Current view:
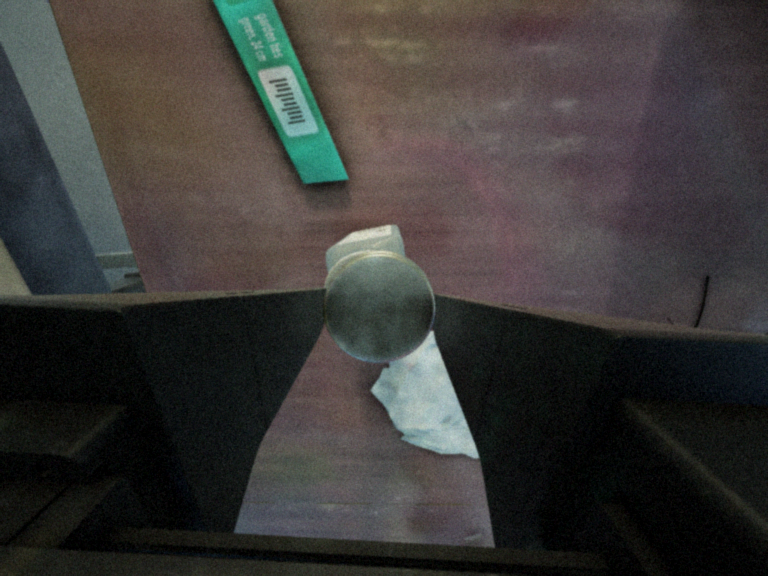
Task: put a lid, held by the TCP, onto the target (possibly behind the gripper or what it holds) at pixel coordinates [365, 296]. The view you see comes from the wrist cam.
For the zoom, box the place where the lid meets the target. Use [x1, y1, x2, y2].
[260, 160, 480, 380]
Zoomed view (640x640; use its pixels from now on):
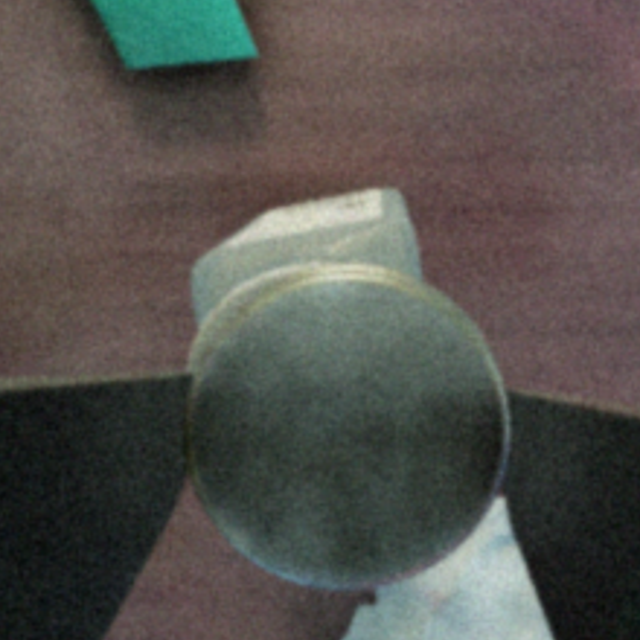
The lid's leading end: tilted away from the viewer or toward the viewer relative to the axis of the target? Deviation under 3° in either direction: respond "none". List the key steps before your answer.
If it were straight, the lid would be seen about 22° from end-on
It's seen about 13° from end-on
Its back end leans 22 - 13 = 9° toward the viewer, so its leading end points away from the viewer
Answer: away
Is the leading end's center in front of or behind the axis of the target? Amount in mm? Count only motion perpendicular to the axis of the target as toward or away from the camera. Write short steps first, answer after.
Leading end at (348, 419), target at (308, 397)
Gap along the axis ≈ 9.2 mm
Pushed straight on, it lands at (350, 397)
Its miss has a component of 7.7 px toward the viewer
Scale that way ≈ 5.99 px/mm
Offset = 7.7 / 5.99 = 1.3 mm
Answer: in front, 1.3 mm
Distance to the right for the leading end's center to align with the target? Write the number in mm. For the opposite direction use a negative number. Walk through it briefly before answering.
Leading end at (348, 419), target at (308, 397)
Gap along the axis ≈ 9.2 mm
Pushed straight on, it lands at (350, 397)
Its miss has a component of 42.2 px to the right
Scale that way ≈ 6.4 px/mm
Offset = 42.2 / 6.4 = 6.6 mm
Answer: -6.6
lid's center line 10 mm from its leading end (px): (347, 437)
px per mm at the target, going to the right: 6.4
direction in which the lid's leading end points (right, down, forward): [0.00, -0.17, 0.99]
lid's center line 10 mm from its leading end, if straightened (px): (345, 448)
